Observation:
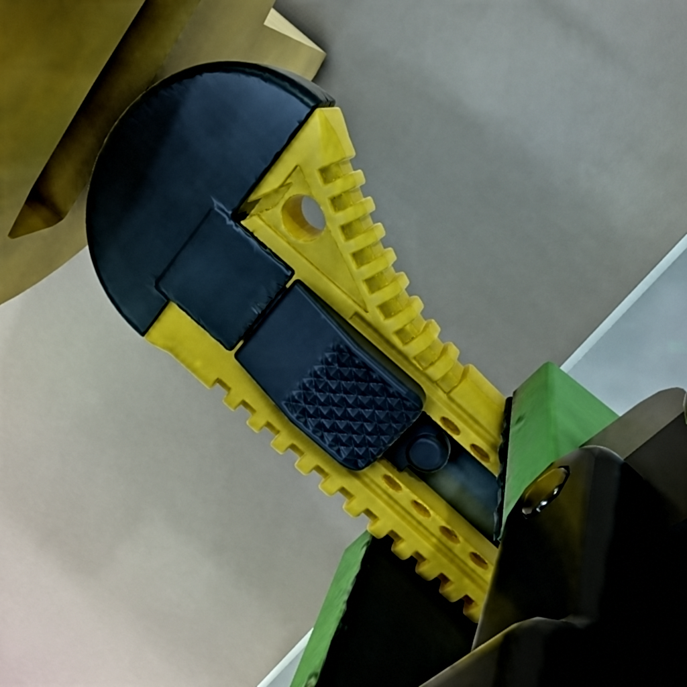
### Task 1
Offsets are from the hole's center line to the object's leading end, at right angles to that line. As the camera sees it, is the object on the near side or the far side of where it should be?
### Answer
the far side
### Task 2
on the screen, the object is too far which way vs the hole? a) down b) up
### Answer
a
